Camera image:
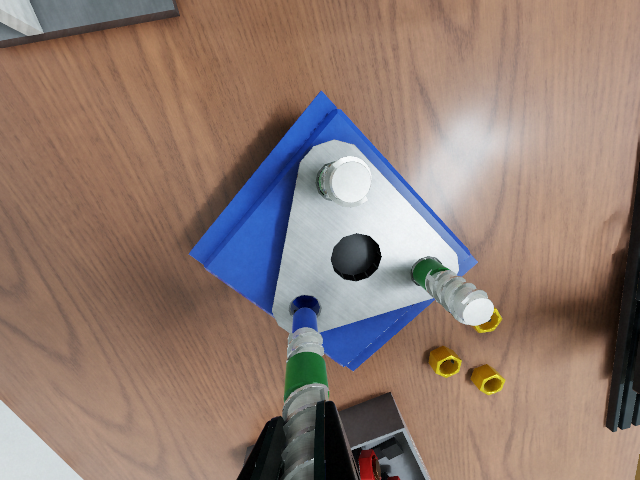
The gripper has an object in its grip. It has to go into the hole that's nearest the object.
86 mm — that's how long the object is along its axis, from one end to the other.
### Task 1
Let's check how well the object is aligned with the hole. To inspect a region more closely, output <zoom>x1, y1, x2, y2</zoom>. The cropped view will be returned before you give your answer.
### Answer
<zoom>250, 240, 390, 380</zoom>
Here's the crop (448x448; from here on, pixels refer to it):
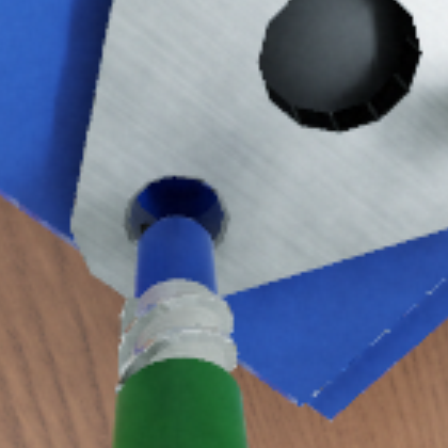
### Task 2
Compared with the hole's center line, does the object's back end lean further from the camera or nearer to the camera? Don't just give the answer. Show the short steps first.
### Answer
If it were straight, the object would be seen about 36° from end-on
It's seen about 39° from end-on
Its back end leans 39 - 36 = 3° further from the camera, so its leading end points nearer to the camera
So: further
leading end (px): (175, 240)
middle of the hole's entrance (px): (176, 221)
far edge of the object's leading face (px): (174, 267)
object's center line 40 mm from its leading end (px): (179, 410)
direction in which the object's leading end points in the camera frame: [-0.08, -0.33, 0.94]
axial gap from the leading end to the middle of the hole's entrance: 8.3 mm
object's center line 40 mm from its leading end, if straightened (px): (172, 399)
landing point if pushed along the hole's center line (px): (175, 217)
